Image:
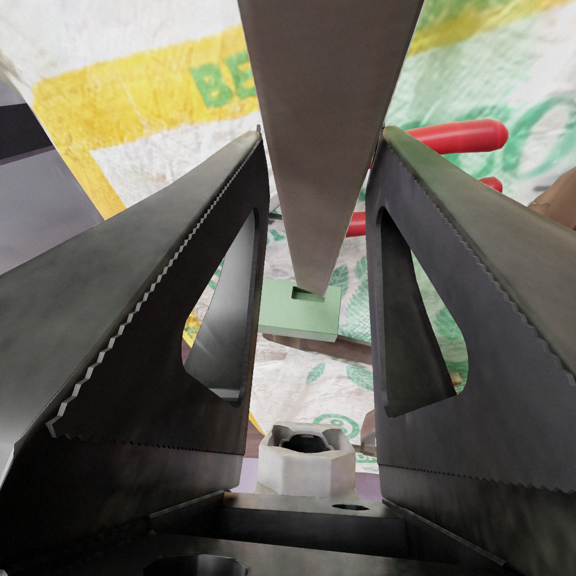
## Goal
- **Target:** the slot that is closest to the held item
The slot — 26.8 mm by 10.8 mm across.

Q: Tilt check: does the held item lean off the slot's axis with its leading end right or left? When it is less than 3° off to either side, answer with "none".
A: none
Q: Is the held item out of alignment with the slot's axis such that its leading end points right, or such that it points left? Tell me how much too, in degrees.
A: 0°
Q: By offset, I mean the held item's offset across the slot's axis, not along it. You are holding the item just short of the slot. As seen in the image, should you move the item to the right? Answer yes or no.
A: No
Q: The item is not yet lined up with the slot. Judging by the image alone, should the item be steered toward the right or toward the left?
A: Toward the left
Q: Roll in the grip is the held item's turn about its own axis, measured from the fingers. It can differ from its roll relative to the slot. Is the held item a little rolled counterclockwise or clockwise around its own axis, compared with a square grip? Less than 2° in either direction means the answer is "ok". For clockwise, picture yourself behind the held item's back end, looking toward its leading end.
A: clockwise
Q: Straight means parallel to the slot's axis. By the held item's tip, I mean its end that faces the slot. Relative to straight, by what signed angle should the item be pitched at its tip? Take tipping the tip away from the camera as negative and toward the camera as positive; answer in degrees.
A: +7°
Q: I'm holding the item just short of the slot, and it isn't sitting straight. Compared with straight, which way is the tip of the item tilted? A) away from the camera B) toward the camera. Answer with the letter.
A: A
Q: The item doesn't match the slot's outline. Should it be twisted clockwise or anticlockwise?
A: anticlockwise
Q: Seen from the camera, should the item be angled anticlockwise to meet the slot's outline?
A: Yes
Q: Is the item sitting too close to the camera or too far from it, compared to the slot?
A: Too close
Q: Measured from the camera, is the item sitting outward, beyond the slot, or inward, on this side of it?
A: Inward
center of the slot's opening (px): x=308, y=294
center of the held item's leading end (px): x=311, y=289
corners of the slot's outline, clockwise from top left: x=292, y=286, x=325, y=289, x=324, y=302, x=291, y=298
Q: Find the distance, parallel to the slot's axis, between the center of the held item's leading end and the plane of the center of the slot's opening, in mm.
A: Unclear at this size: about 27 to 52 mm. A closer look would settle it.
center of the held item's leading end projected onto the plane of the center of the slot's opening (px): x=311, y=302
